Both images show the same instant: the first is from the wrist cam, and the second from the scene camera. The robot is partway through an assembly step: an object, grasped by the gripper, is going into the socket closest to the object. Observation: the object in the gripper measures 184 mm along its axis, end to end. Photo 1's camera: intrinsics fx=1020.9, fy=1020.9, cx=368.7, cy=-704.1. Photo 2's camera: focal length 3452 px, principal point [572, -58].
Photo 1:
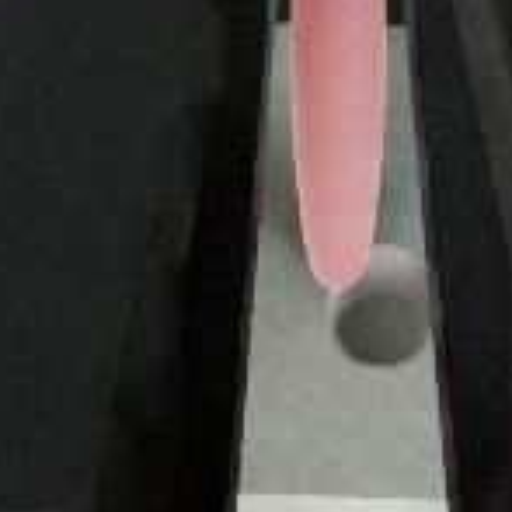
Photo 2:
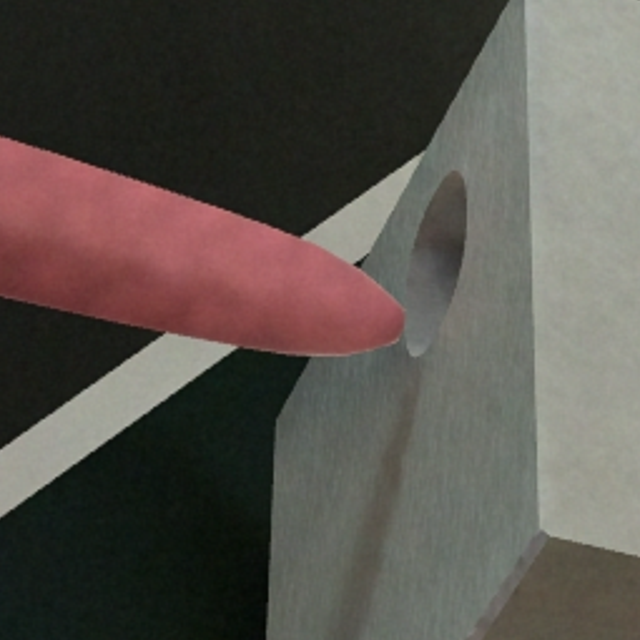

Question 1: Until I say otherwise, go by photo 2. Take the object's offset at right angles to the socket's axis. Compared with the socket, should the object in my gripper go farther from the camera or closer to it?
It should go farther from the camera.
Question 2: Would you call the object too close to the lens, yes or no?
Yes
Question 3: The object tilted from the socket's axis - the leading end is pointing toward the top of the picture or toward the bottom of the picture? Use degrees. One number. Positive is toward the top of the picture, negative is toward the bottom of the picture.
-1
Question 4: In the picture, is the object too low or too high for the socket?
It's too low in the picture.
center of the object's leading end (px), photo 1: [338, 280]
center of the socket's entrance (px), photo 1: [381, 303]
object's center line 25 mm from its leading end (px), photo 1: [338, 164]
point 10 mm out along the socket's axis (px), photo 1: [381, 257]
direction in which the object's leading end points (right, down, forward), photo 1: [-0.01, 0.94, 0.35]
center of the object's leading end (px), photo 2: [399, 325]
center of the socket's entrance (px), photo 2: [434, 263]
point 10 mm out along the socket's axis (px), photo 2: [309, 231]
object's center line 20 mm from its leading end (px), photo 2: [143, 256]
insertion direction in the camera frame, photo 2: [0.92, 0.26, 0.28]
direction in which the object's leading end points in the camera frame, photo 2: [0.92, 0.28, 0.29]
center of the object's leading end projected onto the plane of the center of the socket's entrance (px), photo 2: [429, 332]
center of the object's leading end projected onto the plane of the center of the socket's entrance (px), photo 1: [338, 291]
